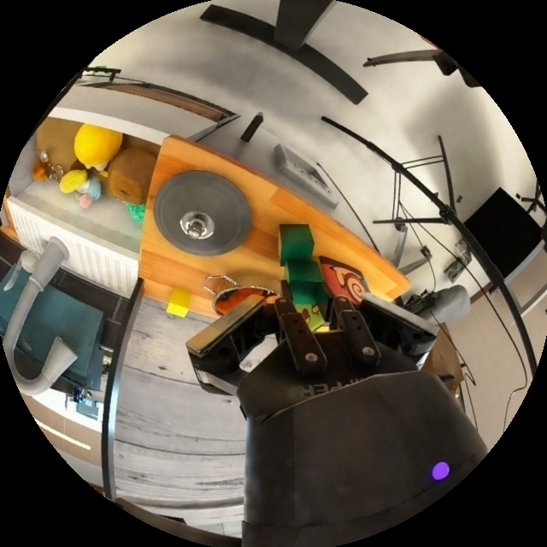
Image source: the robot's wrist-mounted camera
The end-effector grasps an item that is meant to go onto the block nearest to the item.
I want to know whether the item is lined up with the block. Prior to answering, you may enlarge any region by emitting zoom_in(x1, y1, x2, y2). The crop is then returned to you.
zoom_in(250, 210, 360, 320)
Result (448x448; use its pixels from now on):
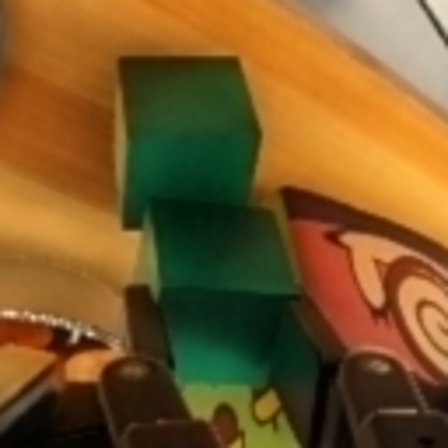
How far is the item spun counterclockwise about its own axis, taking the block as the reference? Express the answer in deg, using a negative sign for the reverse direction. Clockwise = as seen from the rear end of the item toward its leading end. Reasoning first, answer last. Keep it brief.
Across its leading end, its midline runs from (138, 245) to (258, 255)
Matched to the block, that would run from (137, 251) to (260, 250)
So it's rolled about 7° clockwise
Final answer: -7
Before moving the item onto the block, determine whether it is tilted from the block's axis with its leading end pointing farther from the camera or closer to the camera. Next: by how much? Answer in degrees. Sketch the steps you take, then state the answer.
Leading end at (199, 250)
20 mm back along its center line: (210, 310)
If it were straight, that would be at (210, 319)
The difference has a component of 8.2 px closer to the camera
At about 2.64 px/mm, that's 8.2 / 2.64 = 3.1 mm
Its rear end leans asin(3.1 / 20) = 9° that way, so its leading end points farther from the camera
Final answer: farther, 9 degrees
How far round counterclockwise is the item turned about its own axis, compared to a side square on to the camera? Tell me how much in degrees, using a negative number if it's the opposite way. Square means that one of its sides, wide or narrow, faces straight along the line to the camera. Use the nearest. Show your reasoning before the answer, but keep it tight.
Across its leading end, its midline runs from (138, 245) to (258, 255)
Square to the camera, that would run from (138, 262) to (260, 238)
So it's rolled about 20° clockwise
Final answer: -20
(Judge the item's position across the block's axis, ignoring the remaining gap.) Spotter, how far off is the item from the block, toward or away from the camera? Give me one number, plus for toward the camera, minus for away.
-18.9 mm
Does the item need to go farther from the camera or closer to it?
Closer to the camera, by 18.9 mm.
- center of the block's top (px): (189, 185)
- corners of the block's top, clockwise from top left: (125, 136), (264, 135), (244, 229), (120, 232)
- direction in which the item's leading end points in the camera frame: [-0.03, -0.65, 0.76]
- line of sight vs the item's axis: 41 degrees
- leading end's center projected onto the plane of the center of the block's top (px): (197, 241)
